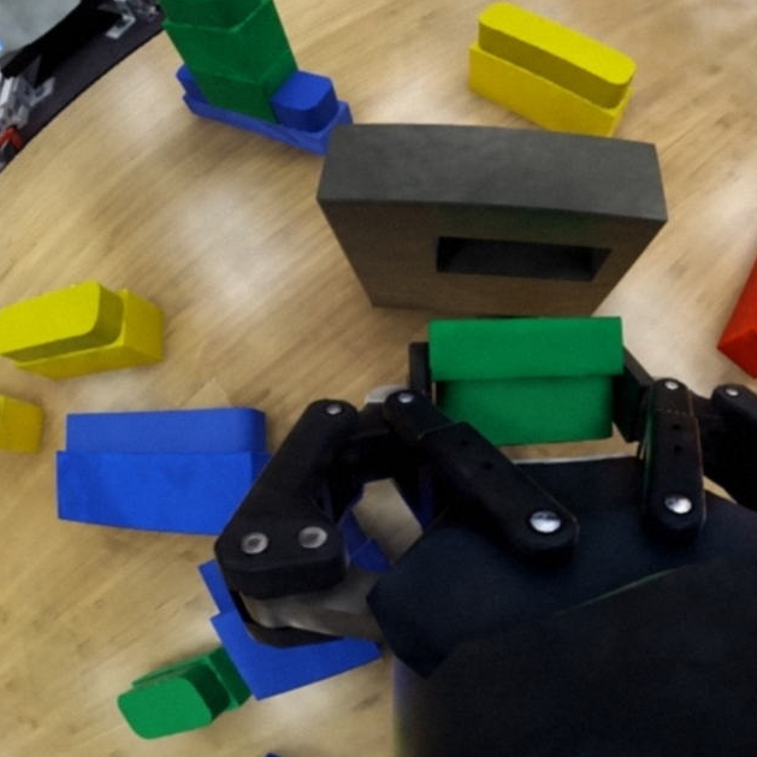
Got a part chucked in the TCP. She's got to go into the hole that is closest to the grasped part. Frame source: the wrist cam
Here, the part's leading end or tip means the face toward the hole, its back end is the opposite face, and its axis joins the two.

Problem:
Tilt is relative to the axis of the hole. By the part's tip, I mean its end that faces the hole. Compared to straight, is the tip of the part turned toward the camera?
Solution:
Yes
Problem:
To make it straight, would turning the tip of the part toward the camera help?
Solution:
No
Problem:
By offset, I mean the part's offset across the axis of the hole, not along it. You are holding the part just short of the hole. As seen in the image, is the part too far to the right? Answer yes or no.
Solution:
Yes
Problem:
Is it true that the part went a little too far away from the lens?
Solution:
No
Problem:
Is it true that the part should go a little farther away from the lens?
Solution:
Yes
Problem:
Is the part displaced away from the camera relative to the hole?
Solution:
No
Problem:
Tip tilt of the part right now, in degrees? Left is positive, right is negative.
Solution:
+4°
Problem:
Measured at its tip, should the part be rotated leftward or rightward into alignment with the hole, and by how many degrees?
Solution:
Rightward, 4°
